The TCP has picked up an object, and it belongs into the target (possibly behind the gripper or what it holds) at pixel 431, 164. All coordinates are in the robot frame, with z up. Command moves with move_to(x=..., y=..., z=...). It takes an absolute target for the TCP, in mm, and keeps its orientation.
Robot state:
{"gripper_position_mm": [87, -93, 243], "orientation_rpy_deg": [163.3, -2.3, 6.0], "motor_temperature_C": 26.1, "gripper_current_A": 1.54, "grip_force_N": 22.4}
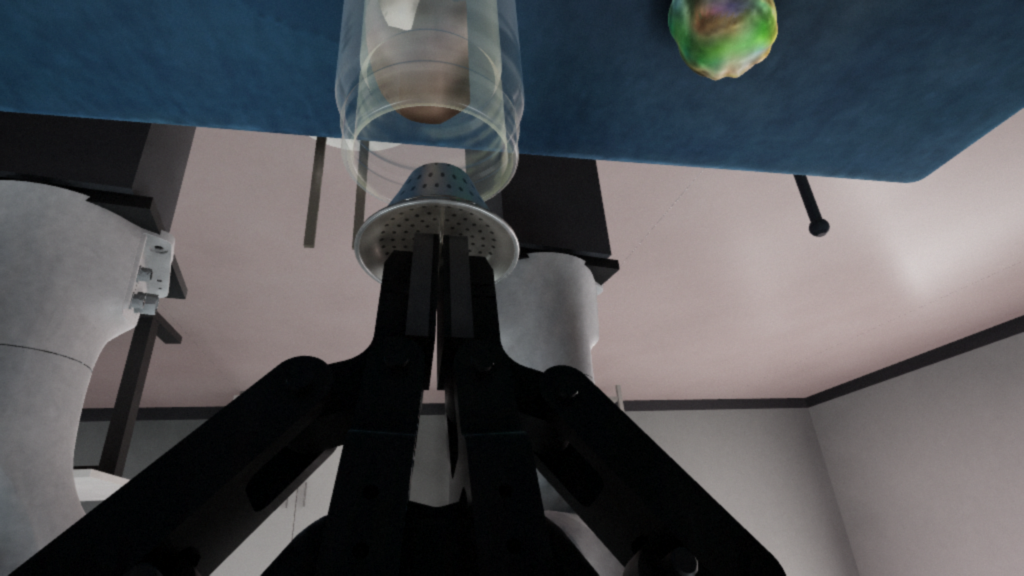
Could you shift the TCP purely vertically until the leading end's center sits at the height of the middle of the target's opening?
move_to(x=87, y=-93, z=235)

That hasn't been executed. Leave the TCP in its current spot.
move_to(x=87, y=-93, z=243)
